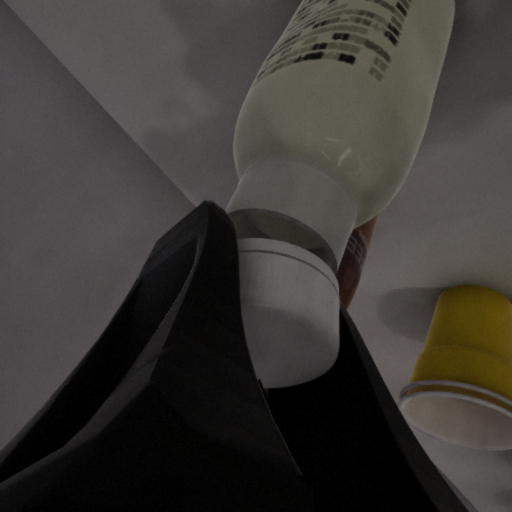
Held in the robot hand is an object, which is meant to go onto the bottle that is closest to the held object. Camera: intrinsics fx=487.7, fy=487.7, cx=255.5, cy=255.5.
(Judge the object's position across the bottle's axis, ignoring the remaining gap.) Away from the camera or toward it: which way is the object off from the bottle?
away

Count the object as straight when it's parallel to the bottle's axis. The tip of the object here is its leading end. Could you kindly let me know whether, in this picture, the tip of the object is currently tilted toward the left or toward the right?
The tip is tilted toward the left.

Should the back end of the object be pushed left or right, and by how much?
Left, 14°

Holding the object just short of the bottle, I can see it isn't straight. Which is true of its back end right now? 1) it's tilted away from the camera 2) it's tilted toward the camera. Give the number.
2

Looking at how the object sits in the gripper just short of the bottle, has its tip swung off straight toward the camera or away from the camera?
Its tip has swung 9° away from the camera.

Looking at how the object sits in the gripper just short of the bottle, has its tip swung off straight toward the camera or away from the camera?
Its tip has swung 9° away from the camera.
